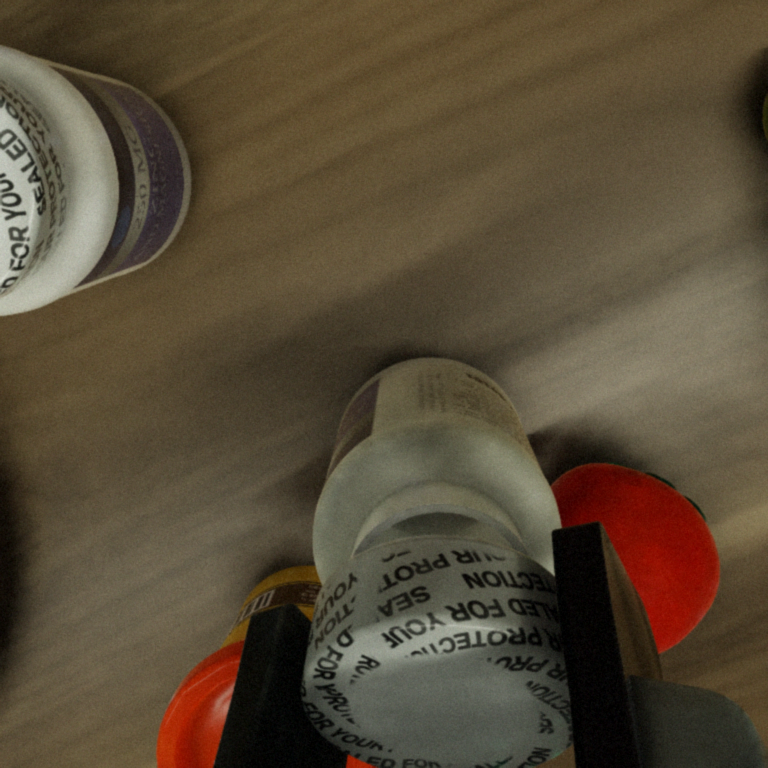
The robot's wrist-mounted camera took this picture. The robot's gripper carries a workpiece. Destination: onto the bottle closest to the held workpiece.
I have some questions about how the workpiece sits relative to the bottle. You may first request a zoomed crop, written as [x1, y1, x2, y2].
[200, 368, 600, 768]
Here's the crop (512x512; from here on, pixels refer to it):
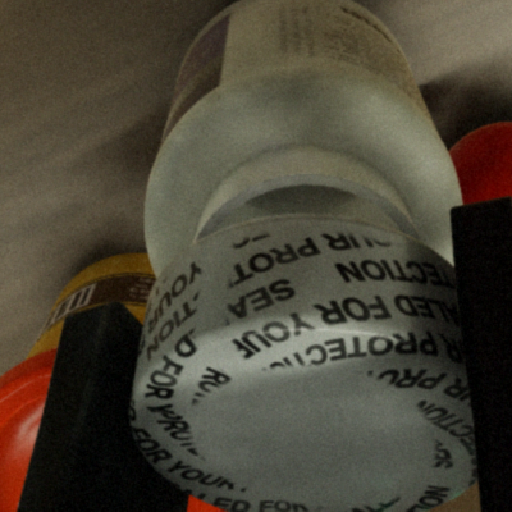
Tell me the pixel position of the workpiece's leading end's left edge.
[149, 315]
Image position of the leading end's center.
[310, 314]
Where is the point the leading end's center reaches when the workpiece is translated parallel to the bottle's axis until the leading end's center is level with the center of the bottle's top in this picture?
[307, 276]
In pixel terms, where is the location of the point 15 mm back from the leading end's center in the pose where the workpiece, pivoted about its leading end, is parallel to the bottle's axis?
[314, 381]
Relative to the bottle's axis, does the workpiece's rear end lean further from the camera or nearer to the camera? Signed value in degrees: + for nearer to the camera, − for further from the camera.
-25.8
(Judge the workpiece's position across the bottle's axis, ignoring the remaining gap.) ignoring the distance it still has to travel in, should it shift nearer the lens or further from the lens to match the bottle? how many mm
further from the lens, 2 mm
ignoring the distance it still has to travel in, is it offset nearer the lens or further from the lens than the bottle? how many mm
nearer the lens, 2 mm
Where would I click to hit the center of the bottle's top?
[308, 291]
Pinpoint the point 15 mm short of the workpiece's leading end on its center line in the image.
[310, 429]
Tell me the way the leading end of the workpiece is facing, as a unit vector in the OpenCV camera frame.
[0.05, -0.63, 0.77]
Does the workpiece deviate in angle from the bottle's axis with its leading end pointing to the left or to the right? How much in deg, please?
right, 3.2 deg
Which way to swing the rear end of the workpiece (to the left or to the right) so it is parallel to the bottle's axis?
right
